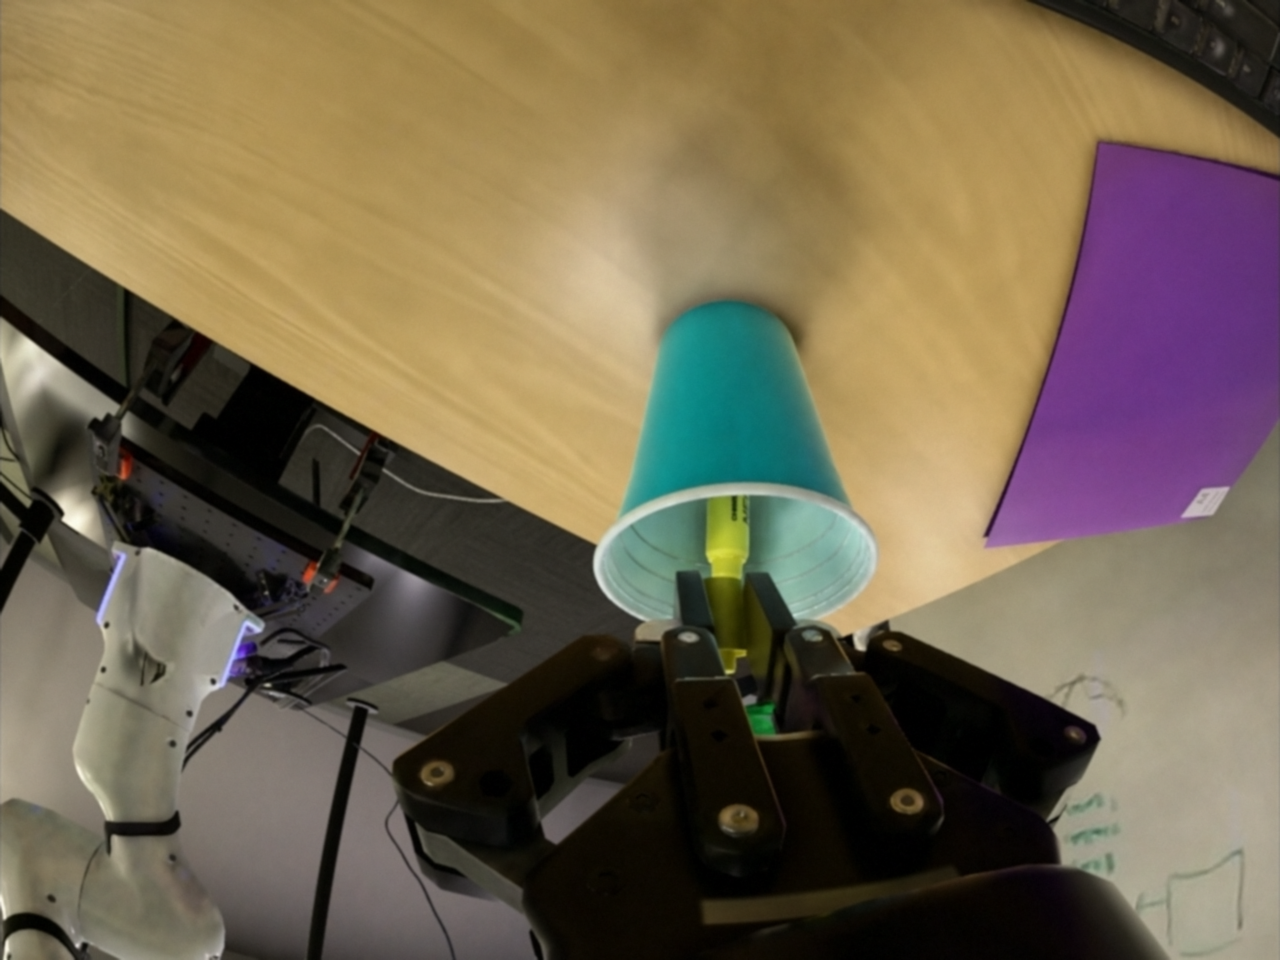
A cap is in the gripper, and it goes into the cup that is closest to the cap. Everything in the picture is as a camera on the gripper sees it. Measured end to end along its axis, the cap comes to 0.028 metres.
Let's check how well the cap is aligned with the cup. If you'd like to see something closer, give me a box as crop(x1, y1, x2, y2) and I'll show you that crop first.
crop(400, 300, 1050, 950)
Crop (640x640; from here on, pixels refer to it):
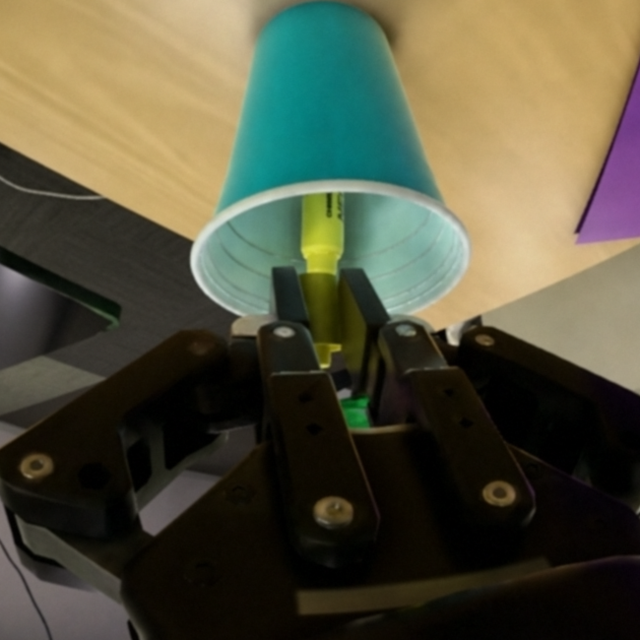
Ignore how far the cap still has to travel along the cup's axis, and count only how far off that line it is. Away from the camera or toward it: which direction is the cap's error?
Toward the camera.
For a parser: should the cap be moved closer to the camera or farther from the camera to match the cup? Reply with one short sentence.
It should be moved farther from the camera.
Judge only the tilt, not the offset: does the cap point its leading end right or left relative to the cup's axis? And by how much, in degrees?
left, 1°
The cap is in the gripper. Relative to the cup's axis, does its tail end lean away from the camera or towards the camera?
away
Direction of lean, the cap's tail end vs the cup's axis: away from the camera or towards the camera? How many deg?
away, 14°
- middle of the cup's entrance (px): (332, 275)
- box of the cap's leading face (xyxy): [290, 272, 337, 284]
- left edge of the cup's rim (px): (199, 277)
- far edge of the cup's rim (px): (331, 329)
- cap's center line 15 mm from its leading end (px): (314, 325)
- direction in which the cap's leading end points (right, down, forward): [0.02, -0.90, 0.43]
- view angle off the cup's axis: 61°
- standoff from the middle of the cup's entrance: 7.4 mm
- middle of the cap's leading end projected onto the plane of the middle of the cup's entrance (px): (313, 258)
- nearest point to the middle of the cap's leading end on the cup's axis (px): (332, 294)
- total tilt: 14°
